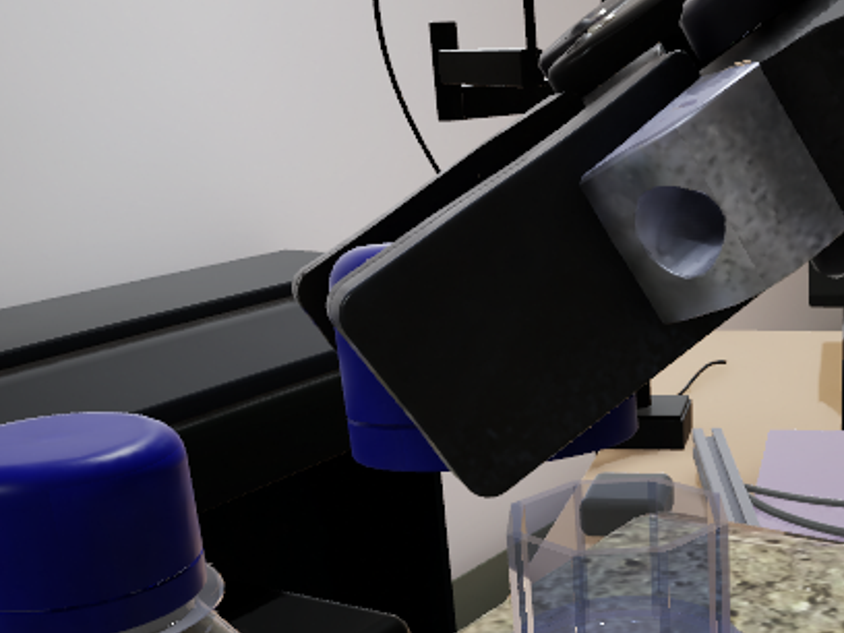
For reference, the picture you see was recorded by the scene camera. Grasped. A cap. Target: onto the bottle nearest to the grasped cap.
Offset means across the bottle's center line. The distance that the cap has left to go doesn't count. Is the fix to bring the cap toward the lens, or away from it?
Toward the lens, 4.1 mm.
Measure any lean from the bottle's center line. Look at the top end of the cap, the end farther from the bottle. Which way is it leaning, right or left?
Left
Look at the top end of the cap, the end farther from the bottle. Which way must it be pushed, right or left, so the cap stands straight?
Right
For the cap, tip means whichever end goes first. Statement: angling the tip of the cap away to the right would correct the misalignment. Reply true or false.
false
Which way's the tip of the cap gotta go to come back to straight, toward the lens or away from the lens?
Away
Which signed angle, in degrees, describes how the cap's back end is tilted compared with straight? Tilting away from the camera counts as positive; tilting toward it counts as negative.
+7°
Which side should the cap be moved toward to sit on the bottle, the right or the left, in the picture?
right
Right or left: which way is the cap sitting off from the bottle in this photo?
left
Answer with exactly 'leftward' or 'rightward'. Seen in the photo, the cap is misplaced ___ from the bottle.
leftward
